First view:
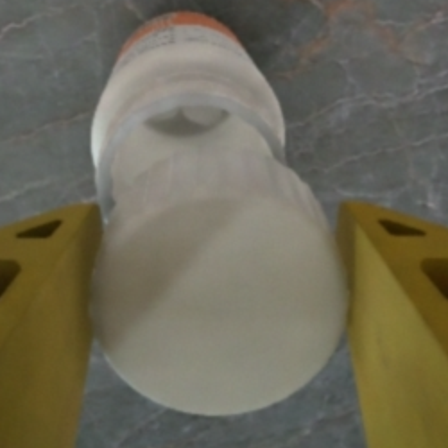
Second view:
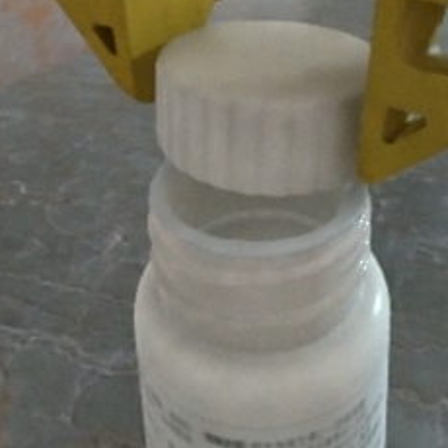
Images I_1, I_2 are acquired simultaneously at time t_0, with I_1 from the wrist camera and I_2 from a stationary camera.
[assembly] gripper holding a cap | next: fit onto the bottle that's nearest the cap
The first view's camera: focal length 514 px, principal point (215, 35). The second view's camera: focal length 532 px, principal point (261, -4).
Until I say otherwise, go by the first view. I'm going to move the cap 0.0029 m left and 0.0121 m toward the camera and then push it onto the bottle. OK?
Not yet. Swing the cap's tail end 3 degrees right, pivoting on its leading end. Then make that move, and push it straight on.
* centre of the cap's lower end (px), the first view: (217, 251)
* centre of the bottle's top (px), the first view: (194, 186)
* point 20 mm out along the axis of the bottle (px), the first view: (199, 249)
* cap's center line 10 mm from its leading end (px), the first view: (218, 287)
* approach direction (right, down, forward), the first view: [-0.08, -0.18, 0.98]
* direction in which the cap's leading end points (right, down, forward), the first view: [-0.02, -0.19, 0.98]
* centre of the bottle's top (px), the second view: (258, 177)
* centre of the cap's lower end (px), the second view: (270, 127)
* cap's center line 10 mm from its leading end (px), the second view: (272, 78)
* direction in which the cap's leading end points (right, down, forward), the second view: [-0.03, 0.97, 0.26]
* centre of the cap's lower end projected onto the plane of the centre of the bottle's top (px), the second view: (270, 140)
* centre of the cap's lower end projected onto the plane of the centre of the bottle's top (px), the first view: (215, 242)

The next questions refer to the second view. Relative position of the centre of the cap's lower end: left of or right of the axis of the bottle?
right

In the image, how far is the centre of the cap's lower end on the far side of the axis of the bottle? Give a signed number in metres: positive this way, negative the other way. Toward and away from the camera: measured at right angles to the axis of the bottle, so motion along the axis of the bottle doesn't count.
0.0122
